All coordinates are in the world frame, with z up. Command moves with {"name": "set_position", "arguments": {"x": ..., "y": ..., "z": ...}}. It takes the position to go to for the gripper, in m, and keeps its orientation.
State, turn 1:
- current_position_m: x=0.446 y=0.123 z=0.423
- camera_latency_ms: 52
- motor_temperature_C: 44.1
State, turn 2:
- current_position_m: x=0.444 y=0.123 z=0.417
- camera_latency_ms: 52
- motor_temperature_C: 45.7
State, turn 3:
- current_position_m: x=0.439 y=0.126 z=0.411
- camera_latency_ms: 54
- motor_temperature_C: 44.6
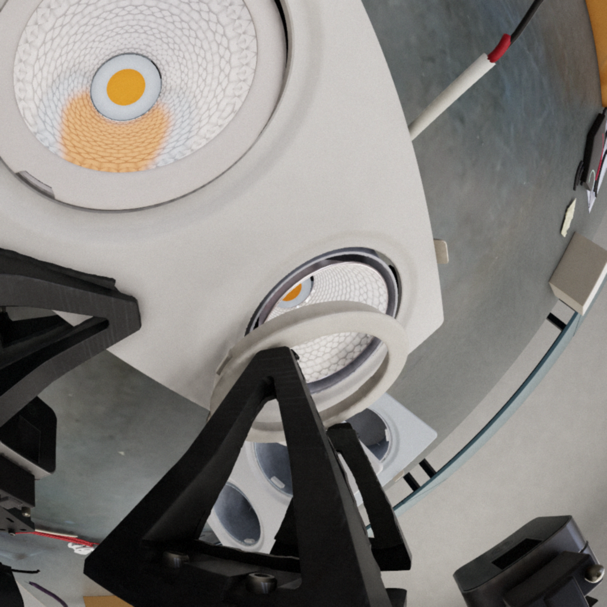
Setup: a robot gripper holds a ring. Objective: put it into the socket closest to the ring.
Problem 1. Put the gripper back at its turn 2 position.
{"name": "set_position", "arguments": {"x": 0.444, "y": 0.123, "z": 0.417}}
